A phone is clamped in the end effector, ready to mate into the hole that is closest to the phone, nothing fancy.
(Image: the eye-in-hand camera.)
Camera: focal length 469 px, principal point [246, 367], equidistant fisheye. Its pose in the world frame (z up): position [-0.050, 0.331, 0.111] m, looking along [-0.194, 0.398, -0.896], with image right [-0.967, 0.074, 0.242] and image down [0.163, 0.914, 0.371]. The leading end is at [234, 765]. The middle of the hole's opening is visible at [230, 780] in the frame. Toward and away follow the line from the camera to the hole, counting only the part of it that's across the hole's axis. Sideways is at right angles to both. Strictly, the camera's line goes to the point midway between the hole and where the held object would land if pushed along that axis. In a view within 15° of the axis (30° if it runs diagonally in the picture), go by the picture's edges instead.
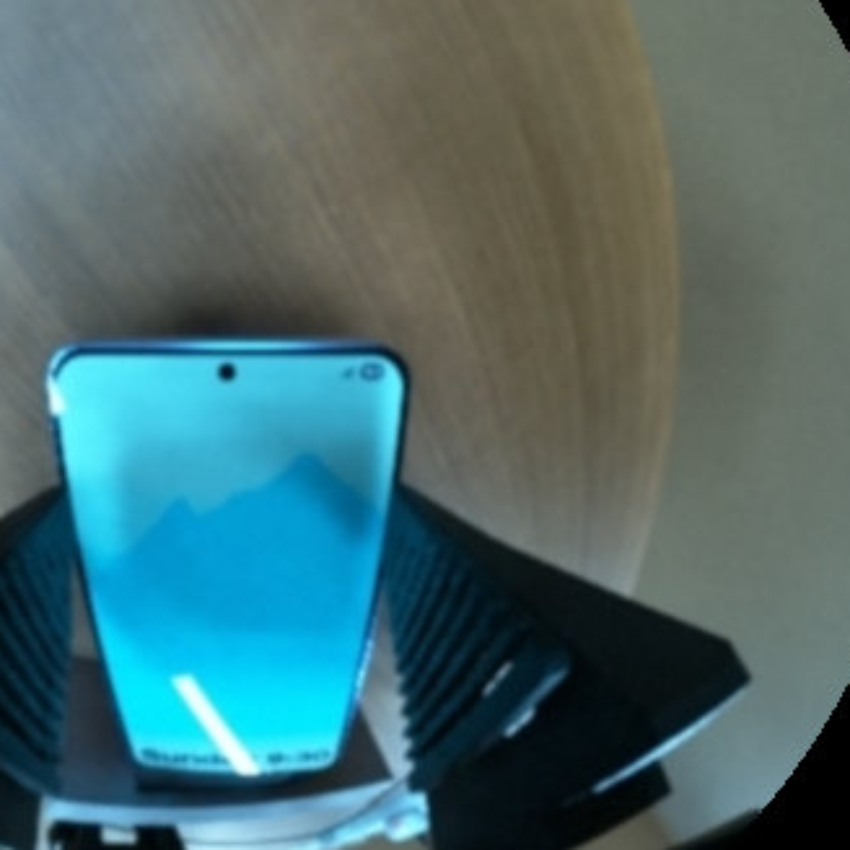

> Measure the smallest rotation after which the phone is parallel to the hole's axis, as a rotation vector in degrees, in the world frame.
[-8, 5, -24]
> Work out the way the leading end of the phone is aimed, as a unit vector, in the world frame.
[0.12, 0.98, 0.15]
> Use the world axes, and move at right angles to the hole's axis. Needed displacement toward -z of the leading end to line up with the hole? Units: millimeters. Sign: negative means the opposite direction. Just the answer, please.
-1.3
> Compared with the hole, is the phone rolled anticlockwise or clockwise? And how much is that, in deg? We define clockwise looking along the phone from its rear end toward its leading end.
15° clockwise
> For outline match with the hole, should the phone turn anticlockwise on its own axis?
yes
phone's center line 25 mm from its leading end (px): [233, 731]
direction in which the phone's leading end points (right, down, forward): [-0.01, 0.97, 0.23]
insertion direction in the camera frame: [-0.44, 0.86, 0.24]
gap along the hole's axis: 13.7 mm
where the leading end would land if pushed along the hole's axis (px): [218, 777]
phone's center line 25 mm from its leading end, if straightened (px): [268, 736]
